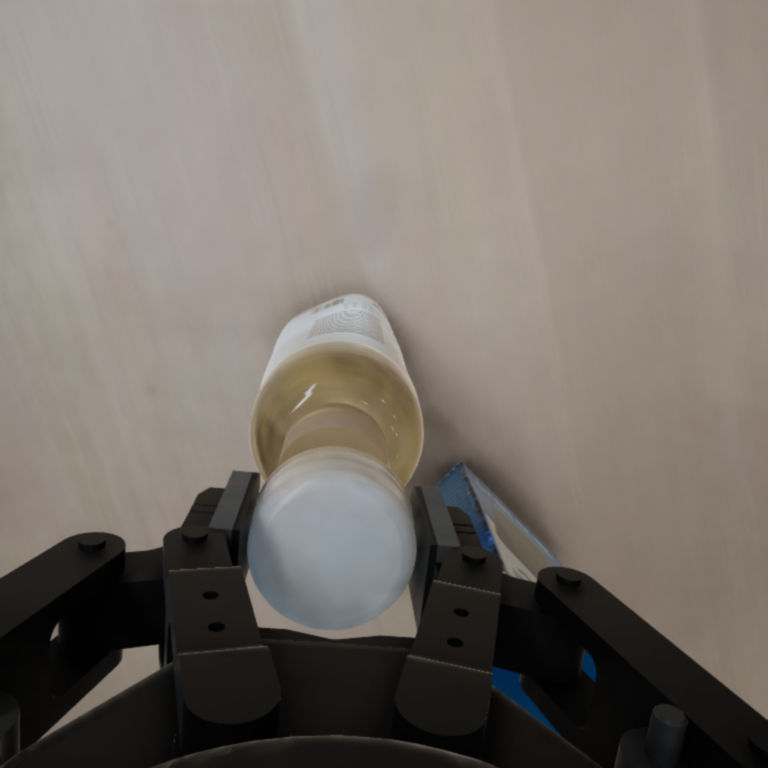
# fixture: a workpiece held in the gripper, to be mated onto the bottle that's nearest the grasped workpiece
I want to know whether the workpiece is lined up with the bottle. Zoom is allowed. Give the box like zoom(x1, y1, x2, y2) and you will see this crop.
zoom(200, 380, 550, 730)
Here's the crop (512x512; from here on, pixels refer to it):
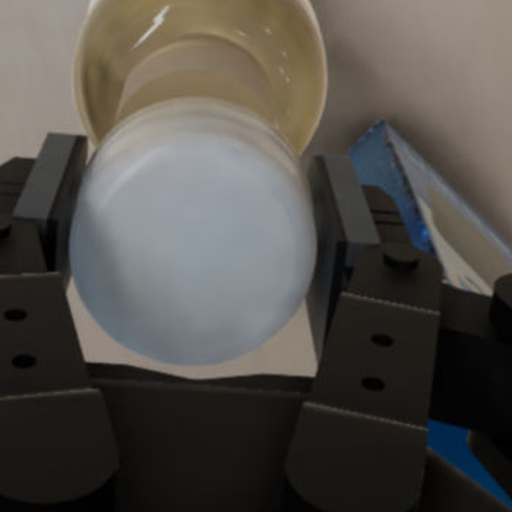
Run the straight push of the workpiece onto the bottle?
Not yet. Tilt the workpiece's rear end 5 deg farther from the camera, pivoting on its leading end. Move the workpiece 1 mm left and 3 mm farther from the camera. Then slide it straight on.
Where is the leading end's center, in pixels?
(195, 209)
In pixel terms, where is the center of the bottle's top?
(195, 149)
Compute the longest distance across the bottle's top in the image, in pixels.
170 px
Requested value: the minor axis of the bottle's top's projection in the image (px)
157 px
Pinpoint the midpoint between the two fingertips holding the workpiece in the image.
(194, 207)
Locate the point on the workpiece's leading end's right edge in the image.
(311, 215)
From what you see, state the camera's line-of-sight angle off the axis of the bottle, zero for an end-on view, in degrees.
23 deg
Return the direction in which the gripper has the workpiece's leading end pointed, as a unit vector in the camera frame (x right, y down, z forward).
[-0.05, -0.17, 0.98]
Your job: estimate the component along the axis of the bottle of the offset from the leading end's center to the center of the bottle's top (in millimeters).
35 mm
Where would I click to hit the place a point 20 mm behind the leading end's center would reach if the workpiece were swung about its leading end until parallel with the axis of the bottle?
(191, 265)
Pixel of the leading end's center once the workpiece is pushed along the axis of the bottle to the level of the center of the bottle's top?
(200, 135)
